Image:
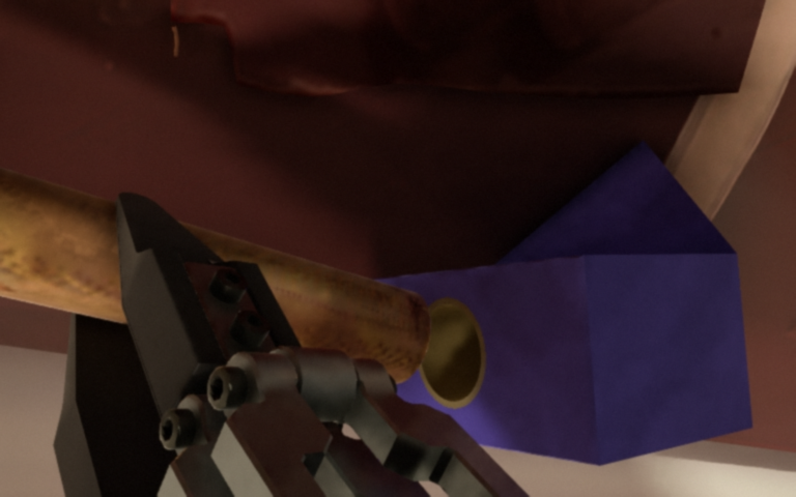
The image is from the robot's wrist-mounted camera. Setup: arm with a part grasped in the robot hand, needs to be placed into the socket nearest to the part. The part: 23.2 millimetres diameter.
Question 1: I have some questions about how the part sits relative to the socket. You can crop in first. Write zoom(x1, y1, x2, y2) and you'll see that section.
zoom(220, 180, 530, 490)
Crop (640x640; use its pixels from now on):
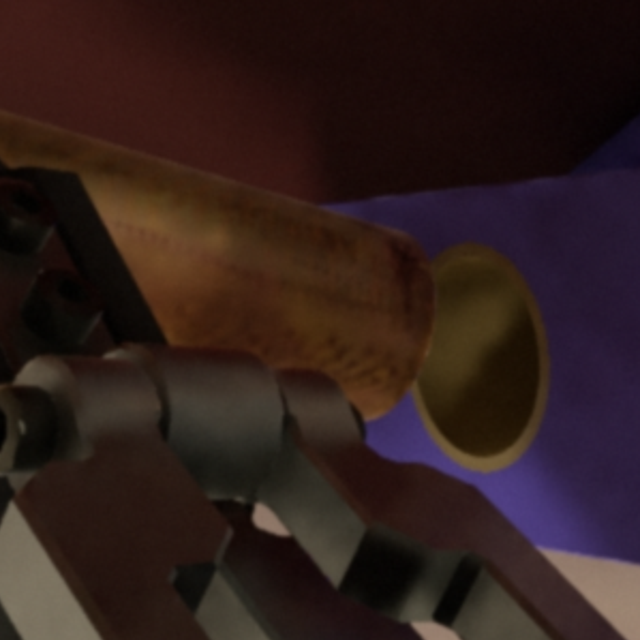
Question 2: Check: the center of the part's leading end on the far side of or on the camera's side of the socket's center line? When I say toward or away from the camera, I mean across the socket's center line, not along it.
Far side
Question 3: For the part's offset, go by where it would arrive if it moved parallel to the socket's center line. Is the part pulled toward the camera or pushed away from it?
pushed
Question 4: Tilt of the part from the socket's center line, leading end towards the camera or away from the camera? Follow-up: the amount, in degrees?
Towards, 1°
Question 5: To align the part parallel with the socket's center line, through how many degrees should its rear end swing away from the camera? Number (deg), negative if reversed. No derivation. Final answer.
-1
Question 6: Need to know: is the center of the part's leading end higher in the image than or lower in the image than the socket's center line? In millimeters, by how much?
Higher, 4.8 mm
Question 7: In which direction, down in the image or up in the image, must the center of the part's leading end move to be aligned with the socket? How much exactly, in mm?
Down, 4.8 mm
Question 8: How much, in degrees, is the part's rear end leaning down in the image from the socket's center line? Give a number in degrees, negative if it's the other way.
-16
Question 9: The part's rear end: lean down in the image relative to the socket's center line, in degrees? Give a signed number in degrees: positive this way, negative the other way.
-16
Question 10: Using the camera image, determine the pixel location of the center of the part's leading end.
x=382, y=325
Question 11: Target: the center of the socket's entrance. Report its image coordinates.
x=473, y=356
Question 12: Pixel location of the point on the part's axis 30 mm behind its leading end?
x=165, y=268
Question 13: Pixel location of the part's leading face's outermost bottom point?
x=369, y=421
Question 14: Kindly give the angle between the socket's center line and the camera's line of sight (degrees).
51°
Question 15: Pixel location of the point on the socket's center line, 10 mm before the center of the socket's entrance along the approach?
x=409, y=363
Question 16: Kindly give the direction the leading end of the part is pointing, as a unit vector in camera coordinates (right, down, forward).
[0.81, 0.27, 0.51]
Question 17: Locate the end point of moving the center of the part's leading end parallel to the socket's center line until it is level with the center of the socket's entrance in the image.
x=464, y=319
